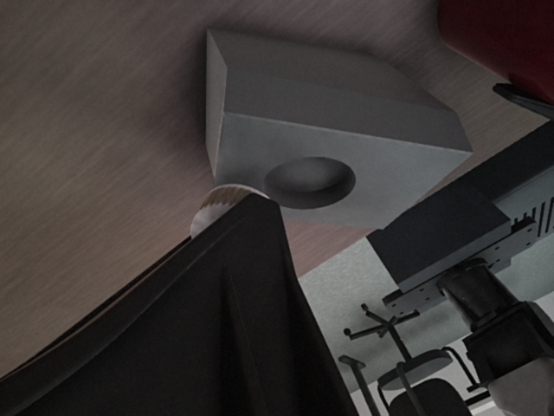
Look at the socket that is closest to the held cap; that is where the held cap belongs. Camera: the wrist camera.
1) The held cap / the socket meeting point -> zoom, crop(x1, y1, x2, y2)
crop(140, 86, 470, 416)
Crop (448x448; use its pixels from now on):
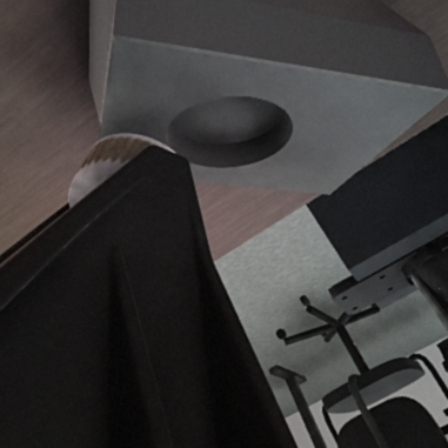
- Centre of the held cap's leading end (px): (140, 176)
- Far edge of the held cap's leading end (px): (140, 211)
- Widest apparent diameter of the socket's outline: 128 px
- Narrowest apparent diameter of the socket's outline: 70 px
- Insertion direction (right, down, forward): [-0.02, -0.87, 0.50]
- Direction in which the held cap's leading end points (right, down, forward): [0.23, -0.67, 0.71]
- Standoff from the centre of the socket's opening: 11.7 mm
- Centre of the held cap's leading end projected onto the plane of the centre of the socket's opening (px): (141, 140)

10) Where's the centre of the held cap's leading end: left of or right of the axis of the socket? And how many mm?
Left, 25.1 mm

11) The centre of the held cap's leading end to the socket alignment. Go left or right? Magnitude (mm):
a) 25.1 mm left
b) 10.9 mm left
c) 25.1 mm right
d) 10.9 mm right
c

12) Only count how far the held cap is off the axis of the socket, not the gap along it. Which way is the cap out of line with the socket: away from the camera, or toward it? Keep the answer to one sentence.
It is out of line away from the camera.

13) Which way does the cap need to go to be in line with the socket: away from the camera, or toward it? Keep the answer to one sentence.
It needs to go toward the camera.

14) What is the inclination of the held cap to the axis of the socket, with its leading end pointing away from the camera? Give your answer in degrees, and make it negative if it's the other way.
17
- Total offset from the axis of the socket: 25.1 mm
